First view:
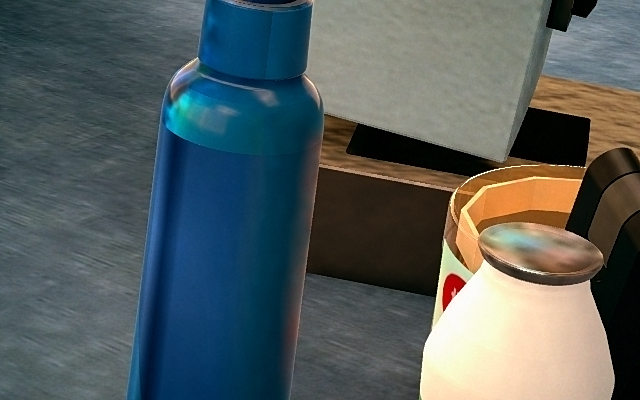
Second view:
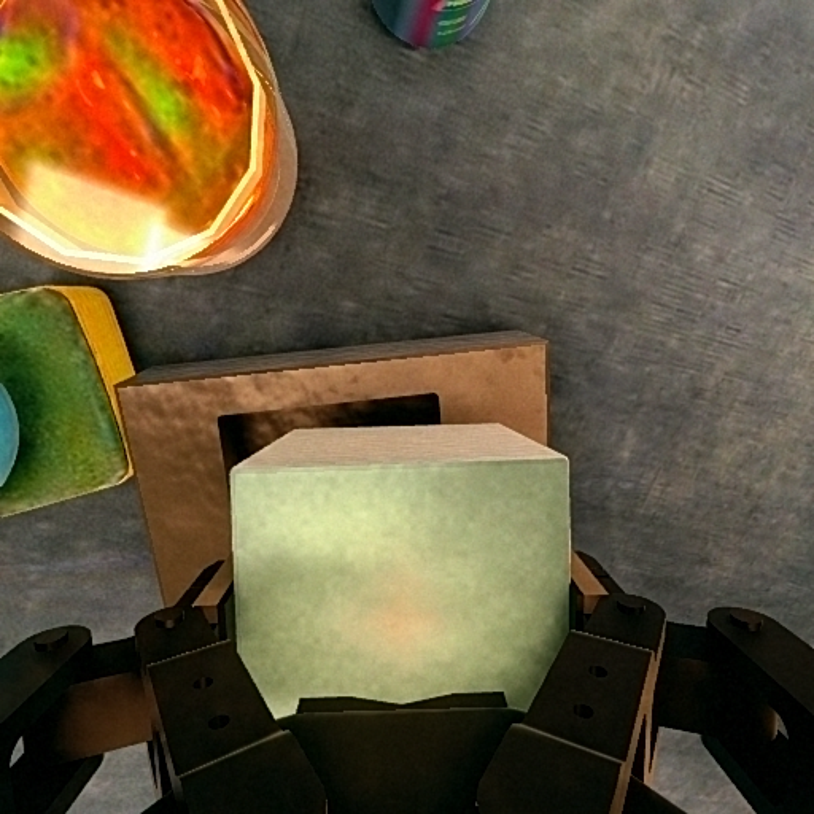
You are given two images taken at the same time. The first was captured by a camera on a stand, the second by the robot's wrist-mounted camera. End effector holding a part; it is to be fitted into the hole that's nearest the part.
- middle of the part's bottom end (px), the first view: (425, 84)
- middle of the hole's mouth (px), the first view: (473, 135)
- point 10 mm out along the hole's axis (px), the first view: (478, 107)
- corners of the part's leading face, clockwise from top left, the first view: (351, 10), (545, 63), (507, 166), (295, 107)
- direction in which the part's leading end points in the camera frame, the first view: [-0.15, 0.81, 0.56]
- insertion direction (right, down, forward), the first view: [-0.13, 0.91, 0.38]
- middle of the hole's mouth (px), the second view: (341, 508)
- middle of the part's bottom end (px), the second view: (398, 530)
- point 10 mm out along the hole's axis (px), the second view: (340, 520)
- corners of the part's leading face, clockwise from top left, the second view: (290, 428), (500, 422), (504, 630), (298, 637)
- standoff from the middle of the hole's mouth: 12.8 mm
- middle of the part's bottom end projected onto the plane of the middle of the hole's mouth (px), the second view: (395, 514)
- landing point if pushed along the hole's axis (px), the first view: (419, 119)

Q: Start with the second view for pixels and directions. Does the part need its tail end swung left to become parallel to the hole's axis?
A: no

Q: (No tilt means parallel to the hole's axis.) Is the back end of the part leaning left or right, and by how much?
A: Left, 4°

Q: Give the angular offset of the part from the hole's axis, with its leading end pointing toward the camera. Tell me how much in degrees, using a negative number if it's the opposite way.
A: -11

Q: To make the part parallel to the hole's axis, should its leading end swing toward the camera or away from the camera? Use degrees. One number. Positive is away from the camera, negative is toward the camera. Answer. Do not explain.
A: -11

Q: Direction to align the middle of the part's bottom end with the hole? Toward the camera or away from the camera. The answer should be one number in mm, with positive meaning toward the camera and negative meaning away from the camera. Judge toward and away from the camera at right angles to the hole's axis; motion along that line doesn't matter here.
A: 4.2

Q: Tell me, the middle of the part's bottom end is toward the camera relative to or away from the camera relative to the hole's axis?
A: away

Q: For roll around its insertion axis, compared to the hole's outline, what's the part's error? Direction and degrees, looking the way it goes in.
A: Clockwise 4°

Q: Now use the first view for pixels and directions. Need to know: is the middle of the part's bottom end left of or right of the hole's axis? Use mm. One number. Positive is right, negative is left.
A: -19.0

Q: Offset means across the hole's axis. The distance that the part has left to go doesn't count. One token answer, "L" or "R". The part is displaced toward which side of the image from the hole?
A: L
